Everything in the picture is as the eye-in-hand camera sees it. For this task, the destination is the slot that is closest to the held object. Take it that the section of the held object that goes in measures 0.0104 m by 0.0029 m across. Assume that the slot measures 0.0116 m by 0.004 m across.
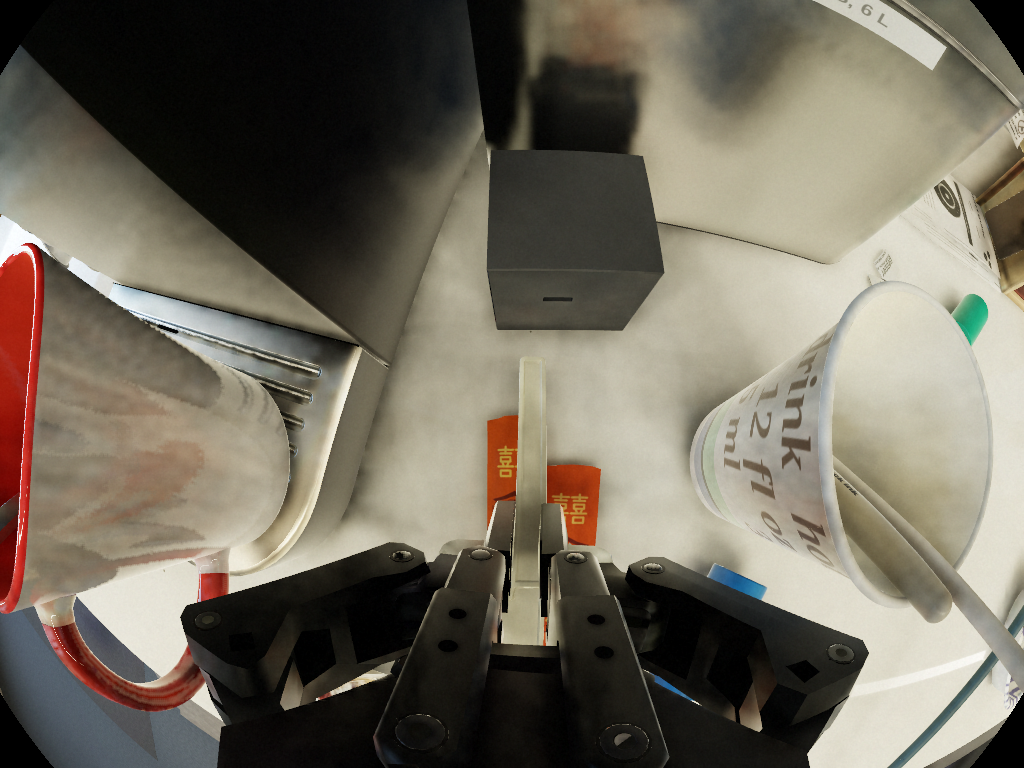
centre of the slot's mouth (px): (557, 299)
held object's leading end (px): (532, 357)
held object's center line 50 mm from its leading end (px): (531, 494)
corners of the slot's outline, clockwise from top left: (543, 297), (573, 297), (571, 301), (542, 301)
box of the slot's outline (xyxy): [542, 297, 573, 301]
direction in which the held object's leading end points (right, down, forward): [0.02, -0.98, 0.22]
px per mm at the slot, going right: 2.6
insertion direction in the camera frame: [0.00, -0.98, 0.20]
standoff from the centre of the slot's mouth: 24 mm
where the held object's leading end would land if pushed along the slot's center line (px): (531, 298)
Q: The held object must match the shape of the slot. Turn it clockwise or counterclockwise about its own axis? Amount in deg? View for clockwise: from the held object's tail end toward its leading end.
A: counterclockwise, 1°
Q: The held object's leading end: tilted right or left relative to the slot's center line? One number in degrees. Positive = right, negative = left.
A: +1
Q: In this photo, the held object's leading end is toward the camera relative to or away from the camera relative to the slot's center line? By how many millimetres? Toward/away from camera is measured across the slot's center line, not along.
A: toward, 1 mm
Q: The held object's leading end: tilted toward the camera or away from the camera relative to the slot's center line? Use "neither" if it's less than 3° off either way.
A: neither
